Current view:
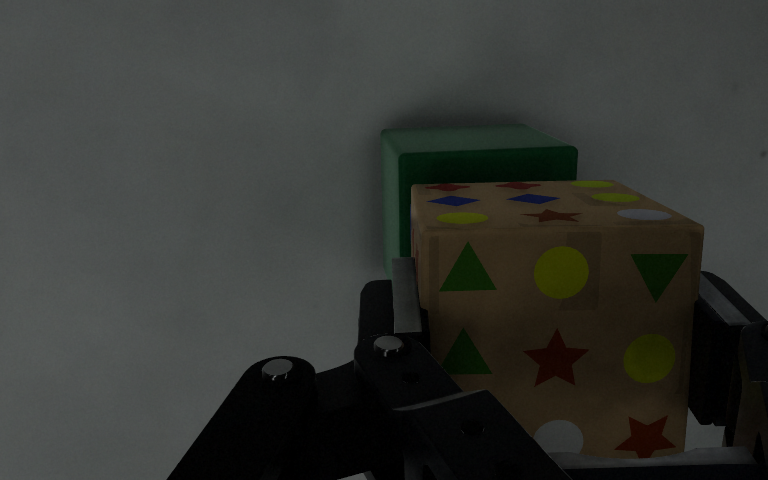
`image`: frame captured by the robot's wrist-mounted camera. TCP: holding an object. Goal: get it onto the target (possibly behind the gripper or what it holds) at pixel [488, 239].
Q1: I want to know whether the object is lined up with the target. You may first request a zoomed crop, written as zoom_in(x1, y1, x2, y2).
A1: zoom_in(370, 30, 730, 390)
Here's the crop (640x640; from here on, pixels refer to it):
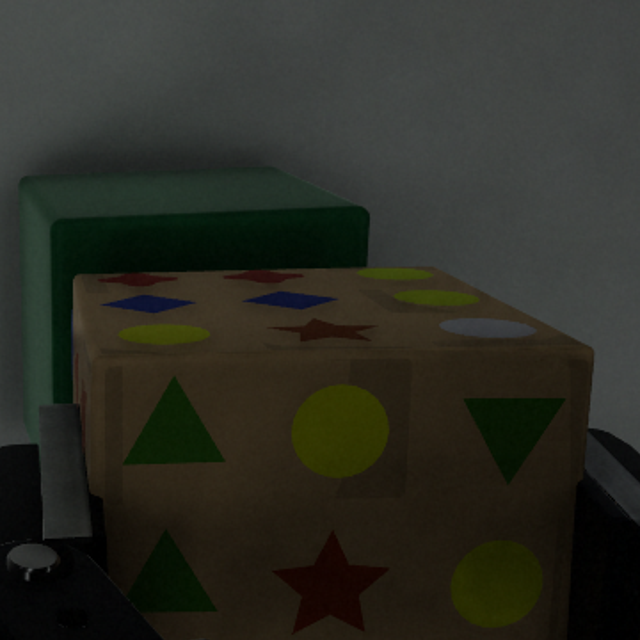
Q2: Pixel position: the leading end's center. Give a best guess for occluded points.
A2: (248,442)
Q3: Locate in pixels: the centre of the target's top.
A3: (211,372)
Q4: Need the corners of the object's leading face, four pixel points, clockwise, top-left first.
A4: (71,270), (434,264), (412,604), (74,609)
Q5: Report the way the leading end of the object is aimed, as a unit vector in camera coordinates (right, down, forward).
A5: [0.00, -0.24, 0.97]
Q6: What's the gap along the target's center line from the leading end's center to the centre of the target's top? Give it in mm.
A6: 9.4 mm
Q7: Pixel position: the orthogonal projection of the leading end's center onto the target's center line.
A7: (227,390)
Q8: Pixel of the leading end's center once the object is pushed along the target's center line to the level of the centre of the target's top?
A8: (231,422)
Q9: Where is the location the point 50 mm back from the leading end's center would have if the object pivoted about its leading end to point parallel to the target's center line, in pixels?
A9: (371,594)
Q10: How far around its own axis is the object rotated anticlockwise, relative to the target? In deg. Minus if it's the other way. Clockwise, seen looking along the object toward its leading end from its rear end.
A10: -1
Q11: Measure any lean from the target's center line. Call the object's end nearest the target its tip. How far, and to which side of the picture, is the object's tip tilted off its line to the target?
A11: 6° to the right
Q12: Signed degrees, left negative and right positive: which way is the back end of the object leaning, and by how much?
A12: -6°
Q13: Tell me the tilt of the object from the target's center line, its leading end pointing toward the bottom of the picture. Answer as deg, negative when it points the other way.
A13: 3
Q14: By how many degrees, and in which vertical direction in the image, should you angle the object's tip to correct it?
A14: 3° up
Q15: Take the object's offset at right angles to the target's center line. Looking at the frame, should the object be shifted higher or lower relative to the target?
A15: Higher
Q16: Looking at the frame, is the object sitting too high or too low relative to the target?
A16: Too low
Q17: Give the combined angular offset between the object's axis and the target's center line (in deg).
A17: 7 degrees
